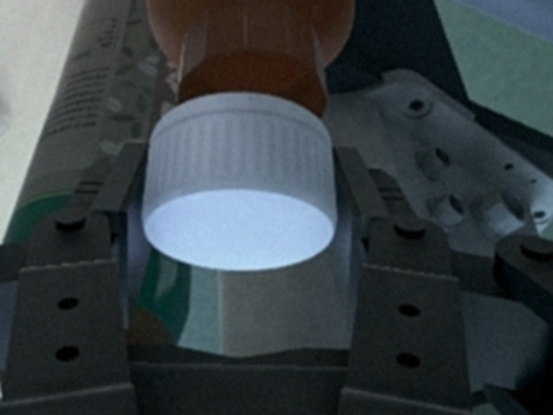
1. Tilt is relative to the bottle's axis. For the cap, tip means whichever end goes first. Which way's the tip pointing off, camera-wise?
Toward the camera.
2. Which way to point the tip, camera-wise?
Away from the camera.
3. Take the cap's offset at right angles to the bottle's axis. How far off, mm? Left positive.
2.2 mm
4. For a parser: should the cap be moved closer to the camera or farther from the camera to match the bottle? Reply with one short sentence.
It should be moved closer to the camera.
